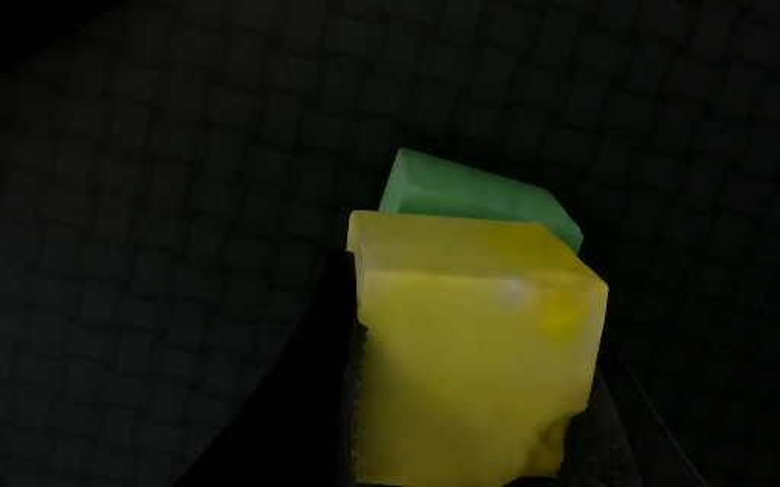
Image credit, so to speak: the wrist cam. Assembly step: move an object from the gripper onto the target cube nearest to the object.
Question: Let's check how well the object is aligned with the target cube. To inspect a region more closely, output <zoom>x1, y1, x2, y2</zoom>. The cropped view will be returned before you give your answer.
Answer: <zoom>250, 47, 690, 487</zoom>
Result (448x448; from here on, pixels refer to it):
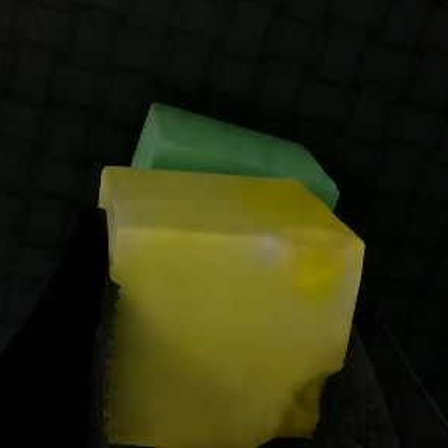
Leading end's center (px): (191, 261)
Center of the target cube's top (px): (221, 249)
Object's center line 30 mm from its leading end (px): (220, 332)
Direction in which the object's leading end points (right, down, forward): [-0.08, -0.28, 0.96]
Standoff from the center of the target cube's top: 4.0 mm
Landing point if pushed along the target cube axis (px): (190, 252)
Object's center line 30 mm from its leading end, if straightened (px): (204, 339)
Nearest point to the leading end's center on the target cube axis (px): (223, 258)
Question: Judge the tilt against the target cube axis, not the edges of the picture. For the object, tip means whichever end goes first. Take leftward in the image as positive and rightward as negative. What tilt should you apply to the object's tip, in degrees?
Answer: -4.5°
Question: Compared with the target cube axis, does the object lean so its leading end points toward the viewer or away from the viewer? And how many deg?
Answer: Away, 1.0°
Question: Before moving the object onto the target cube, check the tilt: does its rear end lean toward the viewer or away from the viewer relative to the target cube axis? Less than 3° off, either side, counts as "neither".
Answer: neither
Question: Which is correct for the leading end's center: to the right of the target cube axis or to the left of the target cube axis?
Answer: Left
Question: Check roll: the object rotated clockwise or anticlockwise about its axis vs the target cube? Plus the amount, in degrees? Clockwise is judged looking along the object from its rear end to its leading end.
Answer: Anticlockwise, 11.9°
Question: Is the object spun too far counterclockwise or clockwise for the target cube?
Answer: Counterclockwise
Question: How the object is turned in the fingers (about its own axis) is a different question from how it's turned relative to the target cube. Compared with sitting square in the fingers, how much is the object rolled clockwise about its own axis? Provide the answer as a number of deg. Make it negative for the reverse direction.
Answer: -11.4
